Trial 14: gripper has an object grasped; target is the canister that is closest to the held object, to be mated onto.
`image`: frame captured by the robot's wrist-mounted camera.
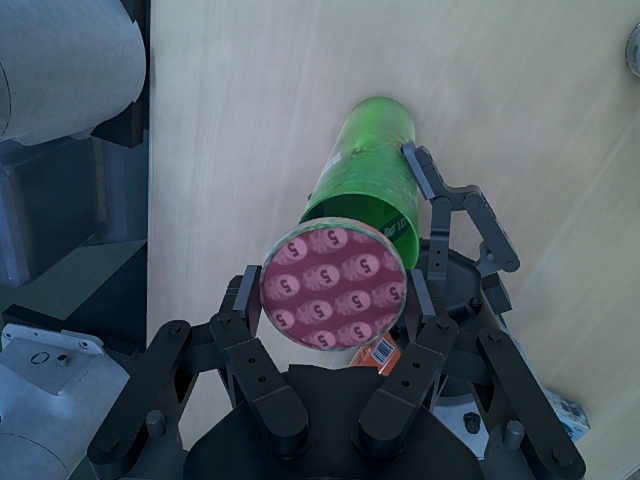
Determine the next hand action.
Tilt the object's tail end 8° to the left and 8° further from the camera, pivoting on its leading end. Move the object 7 mm to the right and 7 mm nearer to the camera. Then guide it straight on.
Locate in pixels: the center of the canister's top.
[355, 248]
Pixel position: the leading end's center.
[332, 283]
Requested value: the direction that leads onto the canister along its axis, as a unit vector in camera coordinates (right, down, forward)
[0.19, -0.51, 0.84]
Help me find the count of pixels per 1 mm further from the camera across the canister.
1.6
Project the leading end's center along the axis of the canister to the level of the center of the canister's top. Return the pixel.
[340, 255]
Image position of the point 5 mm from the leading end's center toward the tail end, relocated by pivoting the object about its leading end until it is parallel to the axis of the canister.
[331, 289]
